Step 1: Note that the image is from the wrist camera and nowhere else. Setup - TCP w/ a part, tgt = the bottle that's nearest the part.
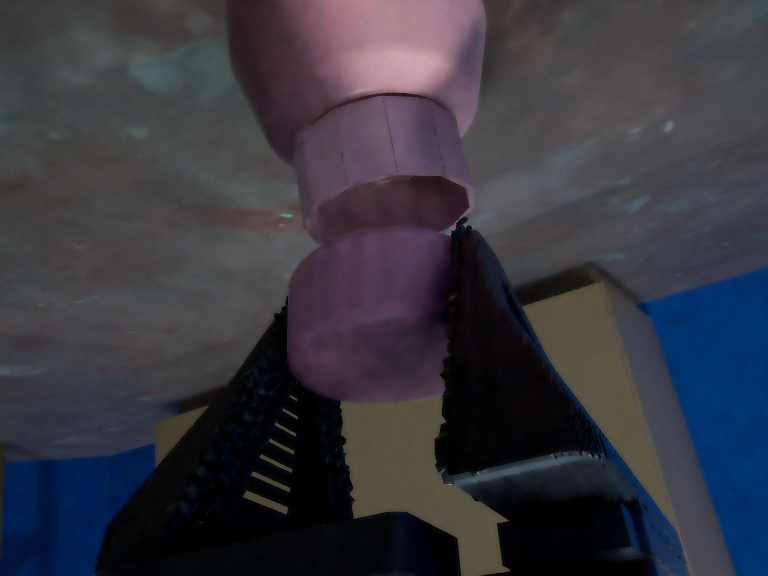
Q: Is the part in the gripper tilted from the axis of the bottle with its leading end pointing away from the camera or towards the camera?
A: Away
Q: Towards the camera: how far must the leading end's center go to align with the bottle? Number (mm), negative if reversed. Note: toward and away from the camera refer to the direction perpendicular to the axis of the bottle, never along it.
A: 5
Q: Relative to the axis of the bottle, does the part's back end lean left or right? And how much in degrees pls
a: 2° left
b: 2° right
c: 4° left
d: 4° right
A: c
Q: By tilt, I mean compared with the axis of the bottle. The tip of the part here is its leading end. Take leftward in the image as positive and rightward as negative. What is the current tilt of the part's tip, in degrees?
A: -4°
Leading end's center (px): [386, 282]
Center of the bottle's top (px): [390, 217]
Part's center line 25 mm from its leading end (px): [394, 365]
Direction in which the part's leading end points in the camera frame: [-0.07, -0.84, 0.54]
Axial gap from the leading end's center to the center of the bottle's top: 17 mm
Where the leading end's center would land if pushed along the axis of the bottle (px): [376, 227]
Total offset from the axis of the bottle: 7 mm
